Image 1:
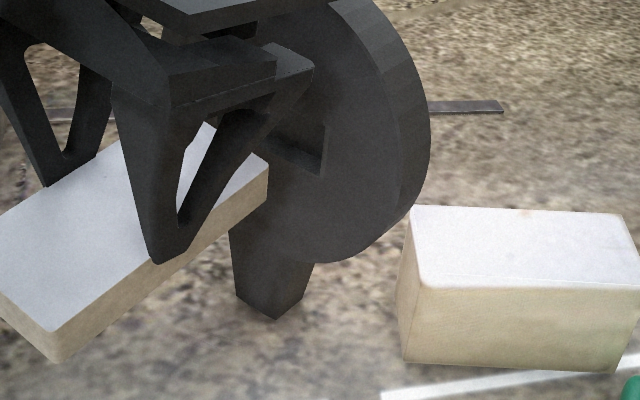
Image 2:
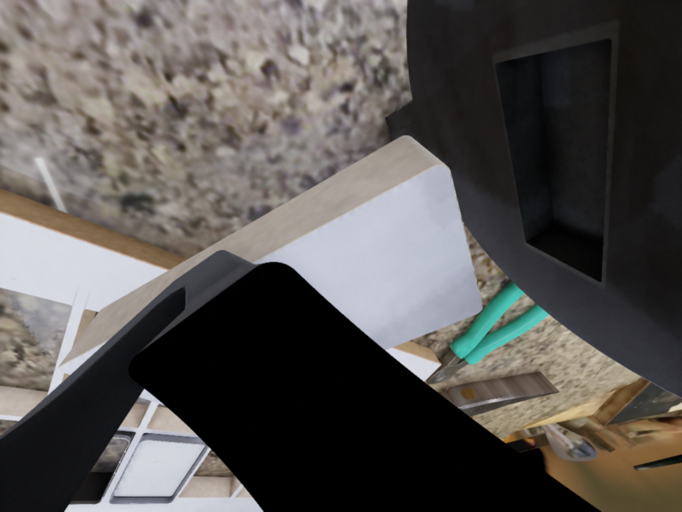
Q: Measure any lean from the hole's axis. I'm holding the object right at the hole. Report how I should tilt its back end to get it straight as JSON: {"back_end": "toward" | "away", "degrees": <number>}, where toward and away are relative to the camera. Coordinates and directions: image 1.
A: {"back_end": "toward", "degrees": 7}
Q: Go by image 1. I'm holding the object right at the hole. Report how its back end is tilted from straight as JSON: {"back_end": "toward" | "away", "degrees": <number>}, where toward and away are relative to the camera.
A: {"back_end": "away", "degrees": 7}
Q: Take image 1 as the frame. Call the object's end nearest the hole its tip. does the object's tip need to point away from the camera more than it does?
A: yes
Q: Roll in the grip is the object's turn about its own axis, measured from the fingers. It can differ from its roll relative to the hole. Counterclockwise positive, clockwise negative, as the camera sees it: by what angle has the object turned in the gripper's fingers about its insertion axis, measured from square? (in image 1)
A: -5°
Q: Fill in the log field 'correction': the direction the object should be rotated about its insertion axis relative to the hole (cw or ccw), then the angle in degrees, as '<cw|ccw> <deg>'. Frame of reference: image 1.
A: ccw 7
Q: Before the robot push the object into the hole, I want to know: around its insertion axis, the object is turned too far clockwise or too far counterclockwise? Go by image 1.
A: Too far clockwise
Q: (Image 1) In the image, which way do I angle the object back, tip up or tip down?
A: Tip down
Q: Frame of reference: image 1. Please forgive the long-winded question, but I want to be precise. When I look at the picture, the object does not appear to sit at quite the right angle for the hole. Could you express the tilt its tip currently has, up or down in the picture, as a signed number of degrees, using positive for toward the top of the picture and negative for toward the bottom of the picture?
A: +5°
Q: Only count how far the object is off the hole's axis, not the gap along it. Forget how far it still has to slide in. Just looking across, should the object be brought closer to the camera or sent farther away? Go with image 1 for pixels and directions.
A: closer
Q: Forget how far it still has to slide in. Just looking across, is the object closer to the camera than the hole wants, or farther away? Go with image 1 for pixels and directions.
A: farther away
